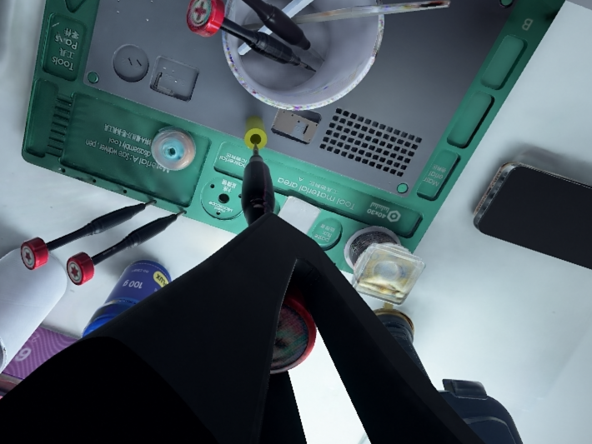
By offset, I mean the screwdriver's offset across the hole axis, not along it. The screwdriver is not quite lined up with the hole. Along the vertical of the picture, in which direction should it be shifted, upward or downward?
Downward
